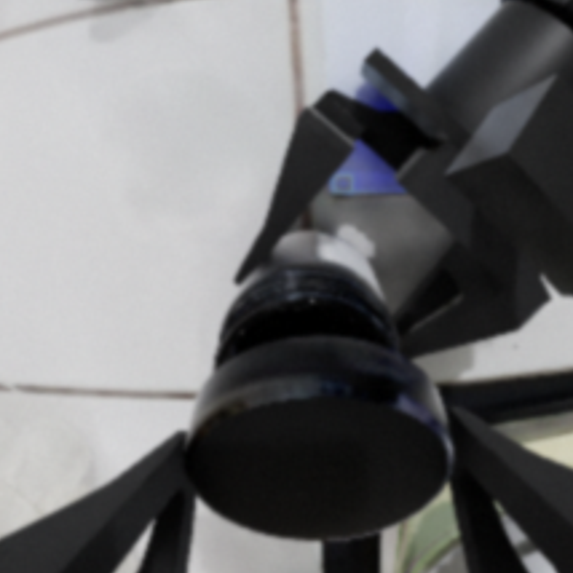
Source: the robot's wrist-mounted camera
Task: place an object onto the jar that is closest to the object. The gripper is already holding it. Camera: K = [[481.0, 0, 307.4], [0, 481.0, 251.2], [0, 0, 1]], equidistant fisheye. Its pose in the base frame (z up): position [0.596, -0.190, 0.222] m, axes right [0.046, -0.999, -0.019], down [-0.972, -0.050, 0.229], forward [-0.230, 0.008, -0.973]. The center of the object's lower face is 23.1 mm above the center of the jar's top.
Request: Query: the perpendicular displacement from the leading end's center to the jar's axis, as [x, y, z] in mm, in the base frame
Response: [-0.9, 3.5, 0.0]
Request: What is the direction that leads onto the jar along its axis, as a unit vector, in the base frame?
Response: [0.00, 0.00, -1.00]
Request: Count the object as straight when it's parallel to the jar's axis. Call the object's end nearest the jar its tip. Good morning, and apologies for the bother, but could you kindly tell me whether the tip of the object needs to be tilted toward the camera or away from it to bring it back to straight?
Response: Away
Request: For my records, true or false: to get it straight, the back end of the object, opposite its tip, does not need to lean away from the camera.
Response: True
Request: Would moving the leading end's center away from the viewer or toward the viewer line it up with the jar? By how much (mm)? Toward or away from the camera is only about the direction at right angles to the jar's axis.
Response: Away, 1 mm
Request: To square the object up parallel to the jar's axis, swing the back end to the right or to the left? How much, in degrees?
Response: Left, 2 degrees
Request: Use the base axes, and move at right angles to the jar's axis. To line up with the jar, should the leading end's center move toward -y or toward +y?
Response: +y
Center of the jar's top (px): (306, 390)
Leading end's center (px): (318, 431)
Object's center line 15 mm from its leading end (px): (319, 478)
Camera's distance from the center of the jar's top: 14.7 cm
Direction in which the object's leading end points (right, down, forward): [-0.01, -0.48, 0.88]
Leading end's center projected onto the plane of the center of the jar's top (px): (318, 388)
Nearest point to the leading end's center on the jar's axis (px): (304, 433)
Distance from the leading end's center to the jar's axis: 4 mm
